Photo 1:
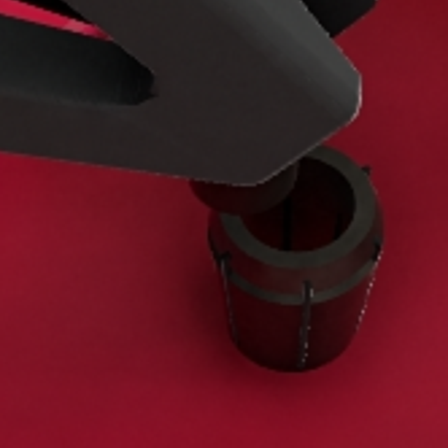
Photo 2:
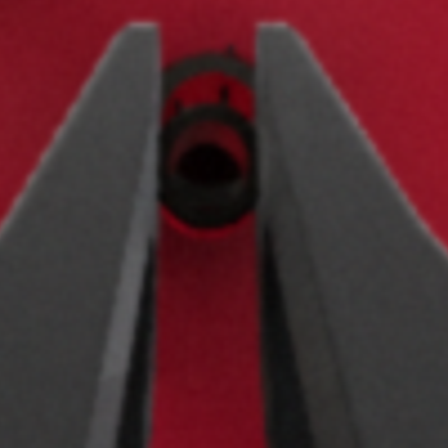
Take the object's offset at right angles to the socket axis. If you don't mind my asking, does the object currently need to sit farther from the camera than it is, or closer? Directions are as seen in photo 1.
closer
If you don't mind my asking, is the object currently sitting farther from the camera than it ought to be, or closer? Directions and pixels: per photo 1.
farther
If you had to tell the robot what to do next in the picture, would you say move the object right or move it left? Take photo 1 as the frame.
I'd say move it right.
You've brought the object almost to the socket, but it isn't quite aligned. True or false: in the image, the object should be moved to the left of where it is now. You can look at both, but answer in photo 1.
False
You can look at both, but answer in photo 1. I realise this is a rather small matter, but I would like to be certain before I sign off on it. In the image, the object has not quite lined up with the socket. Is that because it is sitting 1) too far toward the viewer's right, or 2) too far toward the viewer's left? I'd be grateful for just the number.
2
